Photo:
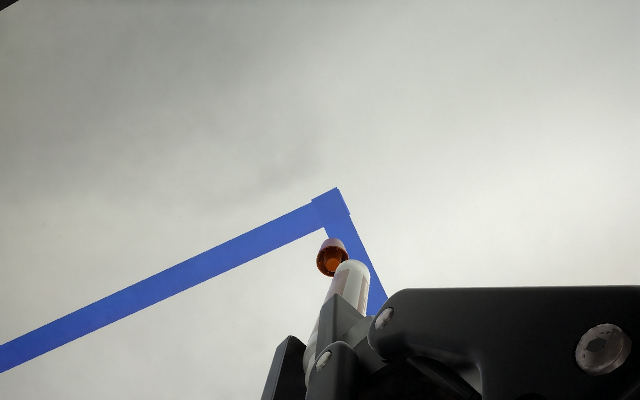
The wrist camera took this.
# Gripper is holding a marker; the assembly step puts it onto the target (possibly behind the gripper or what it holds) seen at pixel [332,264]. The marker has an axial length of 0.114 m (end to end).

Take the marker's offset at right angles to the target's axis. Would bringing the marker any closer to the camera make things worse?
Yes
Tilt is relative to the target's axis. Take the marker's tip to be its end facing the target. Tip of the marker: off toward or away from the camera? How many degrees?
Away, 6°
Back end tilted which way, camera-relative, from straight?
Toward the camera.
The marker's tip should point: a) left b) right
a
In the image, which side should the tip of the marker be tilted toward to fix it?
Left
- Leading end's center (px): (352, 276)
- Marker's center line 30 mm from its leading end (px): (347, 296)
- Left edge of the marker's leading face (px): (335, 276)
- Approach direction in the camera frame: [0.03, -0.21, 0.98]
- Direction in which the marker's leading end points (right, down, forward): [0.15, -0.12, 0.98]
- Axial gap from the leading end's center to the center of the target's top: 24.9 mm
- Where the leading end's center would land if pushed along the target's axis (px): (350, 259)
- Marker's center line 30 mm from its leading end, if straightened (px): (355, 302)
